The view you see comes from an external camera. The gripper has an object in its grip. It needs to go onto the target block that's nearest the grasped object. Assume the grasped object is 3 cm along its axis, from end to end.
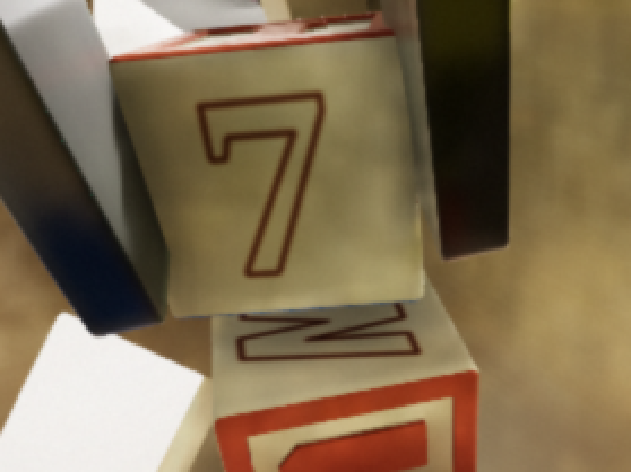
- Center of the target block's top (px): (330,318)
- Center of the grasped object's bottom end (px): (313,261)
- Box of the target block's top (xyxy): [208, 245, 483, 422]
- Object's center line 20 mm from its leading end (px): (289,115)
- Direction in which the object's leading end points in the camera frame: [0.09, 0.90, 0.42]
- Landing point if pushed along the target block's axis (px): (315,280)
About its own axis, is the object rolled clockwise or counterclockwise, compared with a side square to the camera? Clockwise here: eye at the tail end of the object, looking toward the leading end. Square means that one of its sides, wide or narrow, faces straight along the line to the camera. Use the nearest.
Clockwise
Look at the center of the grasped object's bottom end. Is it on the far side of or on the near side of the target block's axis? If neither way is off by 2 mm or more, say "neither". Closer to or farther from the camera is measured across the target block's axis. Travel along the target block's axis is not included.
Far side
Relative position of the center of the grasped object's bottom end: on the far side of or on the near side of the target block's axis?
Far side
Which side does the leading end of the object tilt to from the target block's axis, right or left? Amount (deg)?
1.9° right
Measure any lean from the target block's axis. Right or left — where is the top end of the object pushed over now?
It is pushed over to the left.
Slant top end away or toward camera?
toward
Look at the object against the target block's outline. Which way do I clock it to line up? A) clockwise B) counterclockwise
B
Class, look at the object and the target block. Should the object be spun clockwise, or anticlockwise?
anticlockwise
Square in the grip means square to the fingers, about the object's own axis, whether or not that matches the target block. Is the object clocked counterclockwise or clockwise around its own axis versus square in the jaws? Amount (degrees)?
9.3° clockwise
